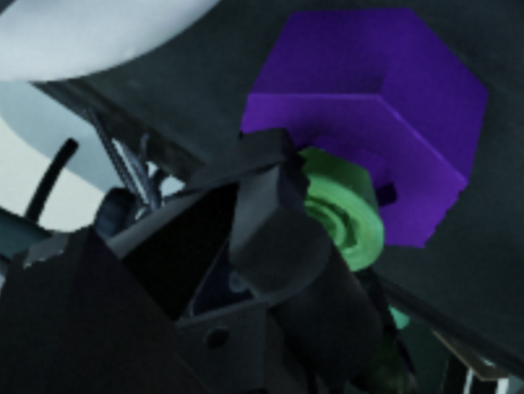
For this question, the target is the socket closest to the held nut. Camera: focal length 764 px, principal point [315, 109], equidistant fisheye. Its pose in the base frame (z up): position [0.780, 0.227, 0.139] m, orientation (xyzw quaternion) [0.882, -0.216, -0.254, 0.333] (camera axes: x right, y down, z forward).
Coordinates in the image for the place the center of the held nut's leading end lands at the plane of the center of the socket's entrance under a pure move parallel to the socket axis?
[334, 167]
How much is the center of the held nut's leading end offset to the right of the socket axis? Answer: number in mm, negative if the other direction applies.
-2.5
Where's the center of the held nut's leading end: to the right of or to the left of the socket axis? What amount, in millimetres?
2.5 mm left
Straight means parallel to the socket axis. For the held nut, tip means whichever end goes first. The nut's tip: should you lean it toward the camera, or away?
toward
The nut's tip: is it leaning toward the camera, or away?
away
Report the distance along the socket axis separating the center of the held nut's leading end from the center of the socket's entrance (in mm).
6.4
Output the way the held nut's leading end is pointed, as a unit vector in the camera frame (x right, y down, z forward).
[0.30, -0.63, 0.71]
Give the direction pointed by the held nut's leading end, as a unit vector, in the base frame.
[-0.06, -0.07, -1.00]
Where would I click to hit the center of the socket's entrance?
[341, 177]
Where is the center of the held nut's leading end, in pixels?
[326, 187]
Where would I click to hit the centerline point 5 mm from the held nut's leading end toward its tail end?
[320, 202]
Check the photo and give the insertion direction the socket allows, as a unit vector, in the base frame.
[0.00, 0.00, -1.00]
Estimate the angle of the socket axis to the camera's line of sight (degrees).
54
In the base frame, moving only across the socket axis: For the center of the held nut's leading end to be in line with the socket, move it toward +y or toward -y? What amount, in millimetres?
3.7 mm -y
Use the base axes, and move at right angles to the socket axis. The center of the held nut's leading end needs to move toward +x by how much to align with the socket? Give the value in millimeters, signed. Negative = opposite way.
-0.3
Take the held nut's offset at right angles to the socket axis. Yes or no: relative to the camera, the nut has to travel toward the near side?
No
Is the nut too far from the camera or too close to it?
Too close to the camera, by 2.7 mm.
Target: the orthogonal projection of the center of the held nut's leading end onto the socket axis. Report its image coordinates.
[333, 197]
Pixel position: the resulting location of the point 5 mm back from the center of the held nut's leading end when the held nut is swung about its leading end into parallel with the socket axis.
[320, 203]
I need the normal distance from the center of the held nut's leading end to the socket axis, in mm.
3.7
